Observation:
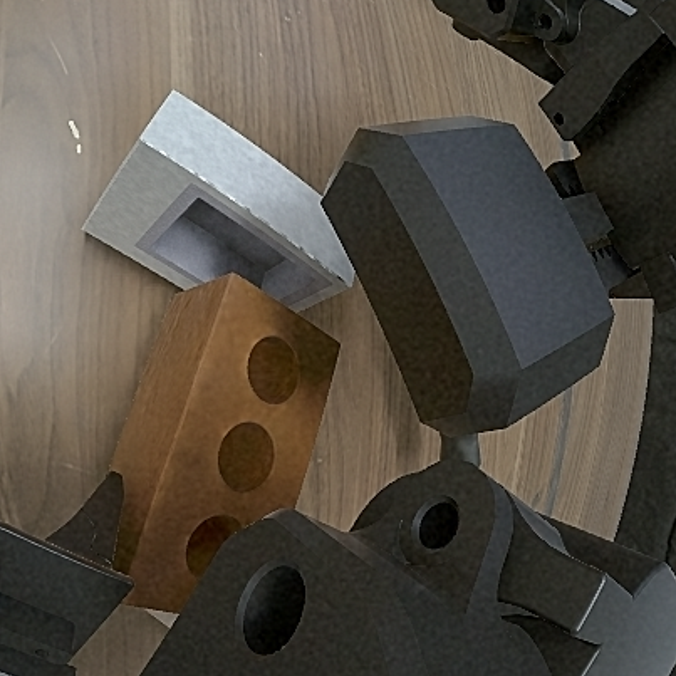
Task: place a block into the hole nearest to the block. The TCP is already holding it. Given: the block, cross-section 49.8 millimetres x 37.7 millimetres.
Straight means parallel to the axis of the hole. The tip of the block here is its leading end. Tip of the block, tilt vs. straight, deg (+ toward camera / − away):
9.2°
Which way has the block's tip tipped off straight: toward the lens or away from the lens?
Toward the lens, by 9.2°.
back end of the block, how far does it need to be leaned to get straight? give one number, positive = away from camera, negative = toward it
-9.2°
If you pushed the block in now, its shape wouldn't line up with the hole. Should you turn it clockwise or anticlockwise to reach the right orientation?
Turn it anticlockwise.
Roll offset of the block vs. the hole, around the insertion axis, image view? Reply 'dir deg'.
cw 5.1
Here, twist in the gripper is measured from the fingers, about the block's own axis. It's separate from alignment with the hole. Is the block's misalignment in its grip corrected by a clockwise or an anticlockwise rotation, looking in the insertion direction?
Anticlockwise
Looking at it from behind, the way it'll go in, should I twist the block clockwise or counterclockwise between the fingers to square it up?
counterclockwise
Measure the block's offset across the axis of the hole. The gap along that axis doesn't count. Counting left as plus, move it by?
15.5 mm
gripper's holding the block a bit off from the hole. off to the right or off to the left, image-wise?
to the right
